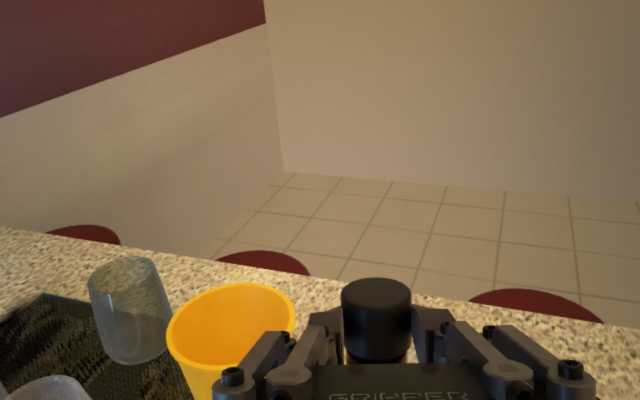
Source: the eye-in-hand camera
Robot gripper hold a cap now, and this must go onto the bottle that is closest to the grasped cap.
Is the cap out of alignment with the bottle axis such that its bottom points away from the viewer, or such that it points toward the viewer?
Toward

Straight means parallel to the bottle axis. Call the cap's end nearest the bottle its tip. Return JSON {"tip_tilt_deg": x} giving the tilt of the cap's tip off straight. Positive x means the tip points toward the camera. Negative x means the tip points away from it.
{"tip_tilt_deg": 11}

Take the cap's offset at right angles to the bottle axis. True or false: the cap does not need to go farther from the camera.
False

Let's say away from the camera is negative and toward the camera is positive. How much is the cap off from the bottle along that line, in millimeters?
+2.0 mm

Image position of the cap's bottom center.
[376, 339]

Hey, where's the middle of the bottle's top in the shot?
[376, 343]

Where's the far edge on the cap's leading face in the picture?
[376, 322]

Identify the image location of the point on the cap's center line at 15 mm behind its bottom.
[376, 309]

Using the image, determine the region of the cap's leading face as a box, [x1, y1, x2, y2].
[342, 322, 411, 359]

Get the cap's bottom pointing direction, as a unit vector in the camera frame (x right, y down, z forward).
[0.05, 0.96, 0.27]

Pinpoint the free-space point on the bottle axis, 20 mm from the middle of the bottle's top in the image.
[375, 309]

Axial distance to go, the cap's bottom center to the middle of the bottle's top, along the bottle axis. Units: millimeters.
4.2 mm

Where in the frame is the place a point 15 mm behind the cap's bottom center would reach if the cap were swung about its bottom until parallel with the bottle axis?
[376, 313]

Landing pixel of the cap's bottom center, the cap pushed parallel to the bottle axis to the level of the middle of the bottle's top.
[377, 346]
